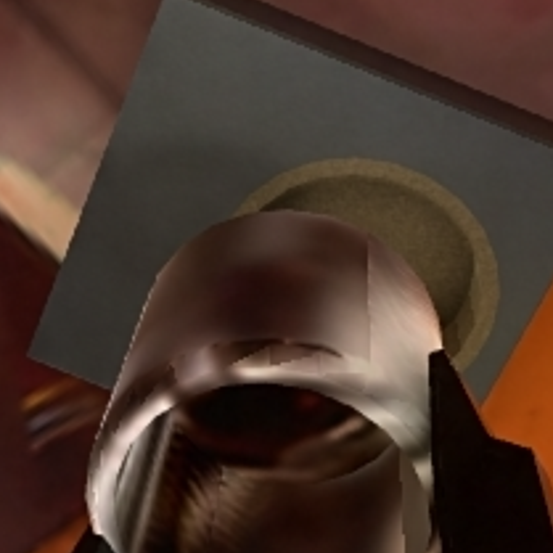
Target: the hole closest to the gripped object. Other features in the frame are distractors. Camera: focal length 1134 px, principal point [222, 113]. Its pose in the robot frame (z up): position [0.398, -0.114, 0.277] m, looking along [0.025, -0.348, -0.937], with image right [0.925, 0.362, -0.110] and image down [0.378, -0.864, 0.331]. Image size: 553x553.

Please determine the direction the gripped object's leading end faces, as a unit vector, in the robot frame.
[0.01, 0.01, -1.00]
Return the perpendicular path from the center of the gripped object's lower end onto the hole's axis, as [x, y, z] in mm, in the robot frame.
[15.0, -7.1, 0.0]
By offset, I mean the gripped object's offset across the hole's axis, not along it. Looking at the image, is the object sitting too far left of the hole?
Yes
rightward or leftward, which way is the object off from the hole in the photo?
leftward
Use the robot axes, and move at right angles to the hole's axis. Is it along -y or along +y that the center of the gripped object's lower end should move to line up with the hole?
-y
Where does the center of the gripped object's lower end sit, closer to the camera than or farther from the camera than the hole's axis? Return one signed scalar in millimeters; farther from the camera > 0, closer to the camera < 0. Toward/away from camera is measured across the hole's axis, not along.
-12
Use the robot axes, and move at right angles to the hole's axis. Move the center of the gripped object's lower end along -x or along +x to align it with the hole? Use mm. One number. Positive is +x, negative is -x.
+15
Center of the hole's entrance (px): [352, 290]
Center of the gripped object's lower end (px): [289, 346]
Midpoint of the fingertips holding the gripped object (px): [284, 421]
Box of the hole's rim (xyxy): [226, 174, 481, 398]
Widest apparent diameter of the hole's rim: 255 px
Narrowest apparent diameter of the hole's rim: 223 px
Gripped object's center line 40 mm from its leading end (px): [270, 492]
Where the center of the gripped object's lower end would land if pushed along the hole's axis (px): [300, 237]
